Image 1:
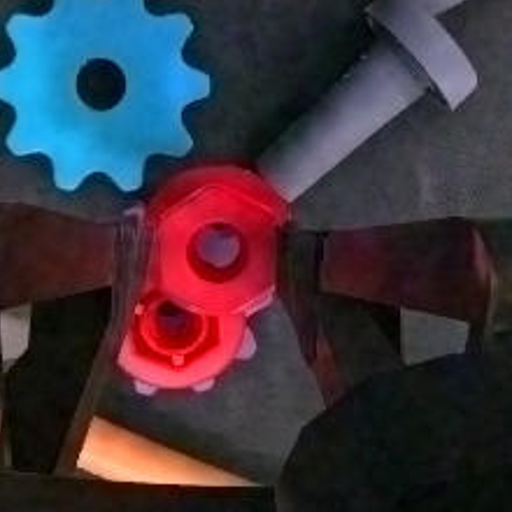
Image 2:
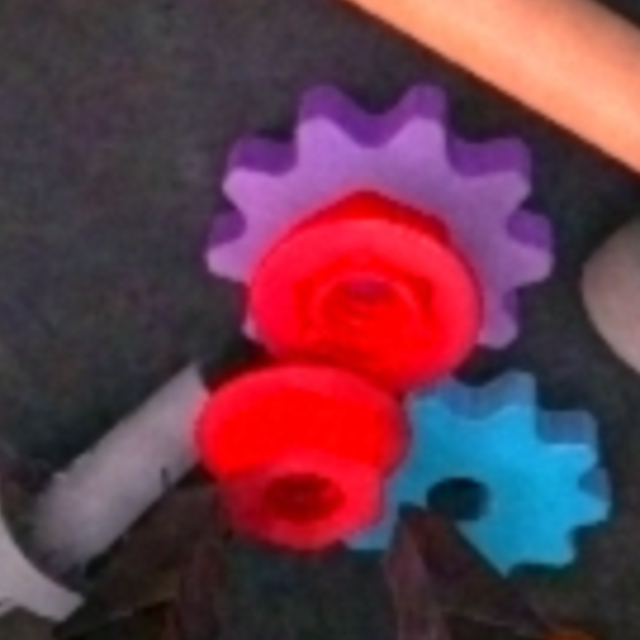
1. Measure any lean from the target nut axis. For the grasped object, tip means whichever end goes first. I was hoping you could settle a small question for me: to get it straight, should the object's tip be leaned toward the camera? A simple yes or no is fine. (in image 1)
Yes

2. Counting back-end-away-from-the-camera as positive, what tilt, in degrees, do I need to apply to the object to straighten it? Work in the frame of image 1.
5 degrees

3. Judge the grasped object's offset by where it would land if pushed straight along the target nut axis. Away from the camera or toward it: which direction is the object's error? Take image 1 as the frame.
Toward the camera.

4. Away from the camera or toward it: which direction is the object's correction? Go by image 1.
Away from the camera.

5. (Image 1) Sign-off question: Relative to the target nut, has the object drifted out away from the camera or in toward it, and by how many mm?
In toward the camera, 18.7 mm

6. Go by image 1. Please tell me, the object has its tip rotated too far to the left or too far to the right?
Too far to the right.

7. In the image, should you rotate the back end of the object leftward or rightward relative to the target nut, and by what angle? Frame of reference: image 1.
Rightward, 5°

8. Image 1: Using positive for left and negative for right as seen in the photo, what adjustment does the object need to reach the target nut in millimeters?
+14.5 mm

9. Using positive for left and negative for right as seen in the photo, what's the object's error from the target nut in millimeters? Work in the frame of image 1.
-14.5 mm

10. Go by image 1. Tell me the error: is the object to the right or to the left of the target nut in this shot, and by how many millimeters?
To the right, 14.5 millimeters
